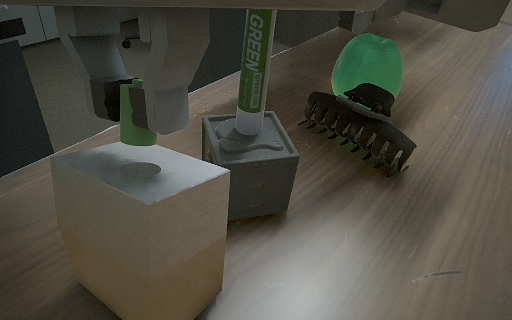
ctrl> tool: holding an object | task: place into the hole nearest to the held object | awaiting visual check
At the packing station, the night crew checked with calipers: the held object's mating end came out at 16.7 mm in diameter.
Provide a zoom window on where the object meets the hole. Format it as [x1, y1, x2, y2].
[60, 40, 240, 220]
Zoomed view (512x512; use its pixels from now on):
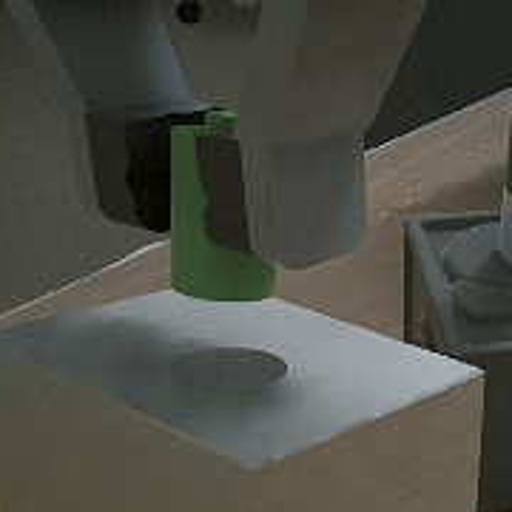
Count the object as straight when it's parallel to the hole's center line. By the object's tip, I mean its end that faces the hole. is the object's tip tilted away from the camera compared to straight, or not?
no
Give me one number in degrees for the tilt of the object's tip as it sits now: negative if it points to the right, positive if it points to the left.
+5°
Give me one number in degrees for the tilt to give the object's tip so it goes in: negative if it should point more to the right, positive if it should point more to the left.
-5°
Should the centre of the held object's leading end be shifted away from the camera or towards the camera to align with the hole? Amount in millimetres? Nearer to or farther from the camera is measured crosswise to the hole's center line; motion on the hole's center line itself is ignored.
6 mm towards
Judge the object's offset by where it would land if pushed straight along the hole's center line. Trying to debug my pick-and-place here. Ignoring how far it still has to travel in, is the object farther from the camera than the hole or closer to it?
Farther
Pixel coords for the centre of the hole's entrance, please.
(226,368)
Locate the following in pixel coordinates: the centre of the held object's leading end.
(223,290)
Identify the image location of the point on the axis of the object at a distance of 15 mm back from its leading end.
(229,194)
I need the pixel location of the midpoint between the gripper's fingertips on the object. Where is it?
(222,243)
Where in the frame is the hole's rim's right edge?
(287,366)
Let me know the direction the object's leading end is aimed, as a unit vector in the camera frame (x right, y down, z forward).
[-0.14, 0.95, 0.26]
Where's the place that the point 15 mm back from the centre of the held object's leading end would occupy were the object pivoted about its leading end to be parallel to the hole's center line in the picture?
(220,195)
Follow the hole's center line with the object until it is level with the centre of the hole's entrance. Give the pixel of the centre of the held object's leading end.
(225,353)
